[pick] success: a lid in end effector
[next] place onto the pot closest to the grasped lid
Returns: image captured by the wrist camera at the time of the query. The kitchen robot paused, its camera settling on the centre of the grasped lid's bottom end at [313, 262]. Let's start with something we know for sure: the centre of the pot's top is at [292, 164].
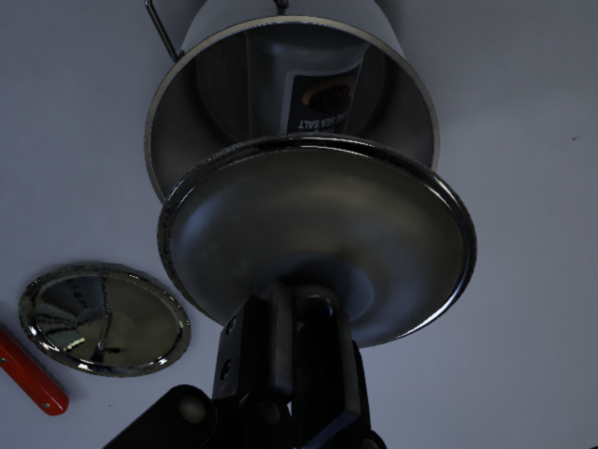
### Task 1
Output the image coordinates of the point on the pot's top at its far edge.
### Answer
[297, 270]

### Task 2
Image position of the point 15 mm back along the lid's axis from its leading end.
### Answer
[311, 302]

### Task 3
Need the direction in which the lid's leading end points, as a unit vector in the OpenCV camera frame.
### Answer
[0.07, -0.70, 0.71]

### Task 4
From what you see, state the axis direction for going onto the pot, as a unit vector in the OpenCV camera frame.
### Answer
[-0.02, -0.63, 0.78]

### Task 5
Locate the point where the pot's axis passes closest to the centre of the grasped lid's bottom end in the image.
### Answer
[293, 215]

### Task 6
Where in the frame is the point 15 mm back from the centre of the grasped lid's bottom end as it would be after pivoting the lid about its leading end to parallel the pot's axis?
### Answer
[316, 298]

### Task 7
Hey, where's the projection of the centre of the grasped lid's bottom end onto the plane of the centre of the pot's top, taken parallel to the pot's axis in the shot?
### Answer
[310, 209]

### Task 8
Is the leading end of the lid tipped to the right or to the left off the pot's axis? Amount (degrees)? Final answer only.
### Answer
Right, 5 degrees

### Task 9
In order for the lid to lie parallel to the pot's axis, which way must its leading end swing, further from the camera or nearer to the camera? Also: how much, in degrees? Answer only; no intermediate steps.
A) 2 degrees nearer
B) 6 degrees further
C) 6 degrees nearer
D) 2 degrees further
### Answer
B

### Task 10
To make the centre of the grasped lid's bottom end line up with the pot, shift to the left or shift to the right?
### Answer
Left

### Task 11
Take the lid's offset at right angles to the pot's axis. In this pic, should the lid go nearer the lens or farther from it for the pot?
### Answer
Nearer
